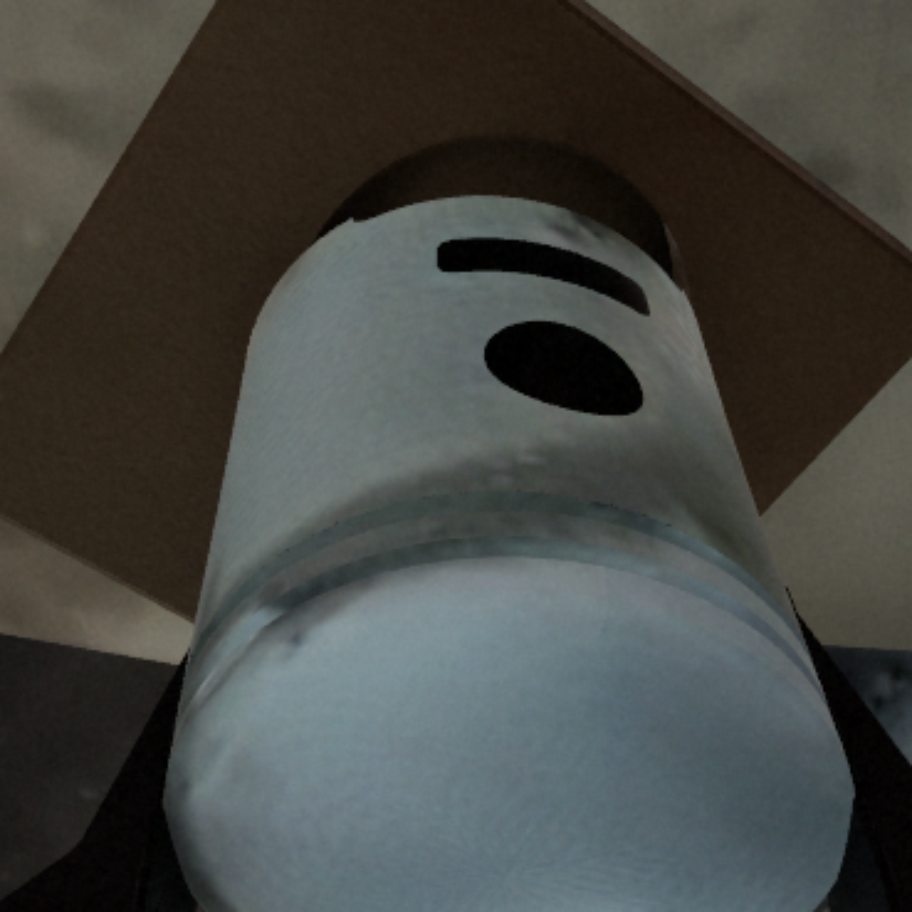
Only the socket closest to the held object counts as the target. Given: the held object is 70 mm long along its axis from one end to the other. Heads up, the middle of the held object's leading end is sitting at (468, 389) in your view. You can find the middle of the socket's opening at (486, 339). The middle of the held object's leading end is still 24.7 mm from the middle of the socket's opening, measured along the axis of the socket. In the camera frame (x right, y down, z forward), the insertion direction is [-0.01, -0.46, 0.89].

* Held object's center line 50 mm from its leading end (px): (492, 696)
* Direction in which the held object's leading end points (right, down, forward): [0.00, -0.62, 0.79]
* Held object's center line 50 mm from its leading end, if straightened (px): (498, 621)
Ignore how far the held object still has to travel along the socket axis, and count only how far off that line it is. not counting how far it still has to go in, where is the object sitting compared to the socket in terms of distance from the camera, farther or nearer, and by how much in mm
nearer, 4.3 mm
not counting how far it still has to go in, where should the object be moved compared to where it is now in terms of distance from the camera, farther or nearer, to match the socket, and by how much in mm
farther, 4.3 mm
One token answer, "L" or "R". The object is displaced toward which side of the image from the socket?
L
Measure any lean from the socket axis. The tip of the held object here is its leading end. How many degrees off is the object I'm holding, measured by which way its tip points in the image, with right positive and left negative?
1.9°
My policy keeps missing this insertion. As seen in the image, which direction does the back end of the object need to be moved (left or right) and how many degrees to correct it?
Right, 1.9 degrees
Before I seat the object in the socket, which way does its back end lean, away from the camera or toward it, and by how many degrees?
Away from the camera, by 10.2 degrees.
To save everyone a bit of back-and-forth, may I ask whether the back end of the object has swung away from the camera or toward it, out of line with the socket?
Away
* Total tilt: 10.4°
